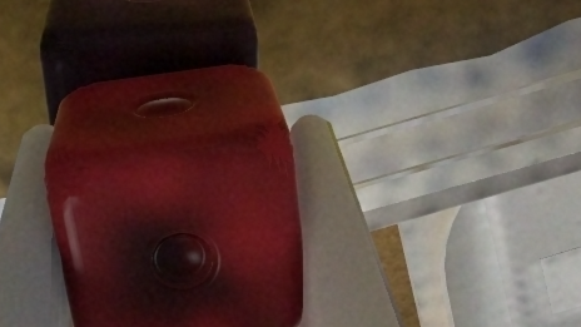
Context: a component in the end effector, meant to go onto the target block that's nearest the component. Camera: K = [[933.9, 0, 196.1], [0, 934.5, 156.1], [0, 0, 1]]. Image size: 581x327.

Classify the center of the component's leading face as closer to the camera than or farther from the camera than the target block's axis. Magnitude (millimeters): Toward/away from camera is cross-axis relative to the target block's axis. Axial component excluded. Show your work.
Leading end at [176, 163], target block at [153, 130]
Gap along the axis ≈ 4.3 mm
Pushed straight on, it lands at [175, 150]
Its miss has a component of 19.6 px farther from the camera
Scale that way ≈ 5.17 px/mm
Offset = 19.6 / 5.17 = 3.8 mm
So: 3.8 mm farther

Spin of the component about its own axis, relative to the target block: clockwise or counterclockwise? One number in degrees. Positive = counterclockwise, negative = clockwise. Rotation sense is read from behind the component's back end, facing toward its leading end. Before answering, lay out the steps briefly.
Across its leading end, its midline runs from [79, 176] to [273, 150]
Matched to the target block, that would run from [78, 169] to [273, 157]
So it's rolled about 5° counterclockwise
So: 5

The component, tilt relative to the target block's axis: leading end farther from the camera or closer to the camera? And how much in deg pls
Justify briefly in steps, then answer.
If it were straight, the component would be seen about 31° from end-on
It's seen about 24° from end-on
Its back end leans 31 - 24 = 7° closer to the camera, so its leading end points farther from the camera
So: 7° farther

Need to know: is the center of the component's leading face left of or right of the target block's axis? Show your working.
Leading end at [176, 163], target block at [153, 130]
Gap along the axis ≈ 4.3 mm
Pushed straight on, it lands at [175, 150]
Its miss has a component of 22.3 px right
Scale that way ≈ 5.94 px/mm
Offset = 22.3 / 5.94 = 3.8 mm
So: right

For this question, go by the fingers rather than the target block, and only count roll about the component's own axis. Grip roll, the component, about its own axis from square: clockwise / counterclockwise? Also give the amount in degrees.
6° counterclockwise
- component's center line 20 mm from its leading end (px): [179, 218]
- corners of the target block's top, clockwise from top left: [39, 43], [252, 31], [254, 209], [64, 219]
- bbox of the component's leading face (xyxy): [61, 57, 282, 260]
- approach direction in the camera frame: [-0.04, -0.51, 0.86]
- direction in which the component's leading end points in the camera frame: [-0.04, -0.39, 0.92]
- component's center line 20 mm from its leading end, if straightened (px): [178, 233]
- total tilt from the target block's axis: 7°
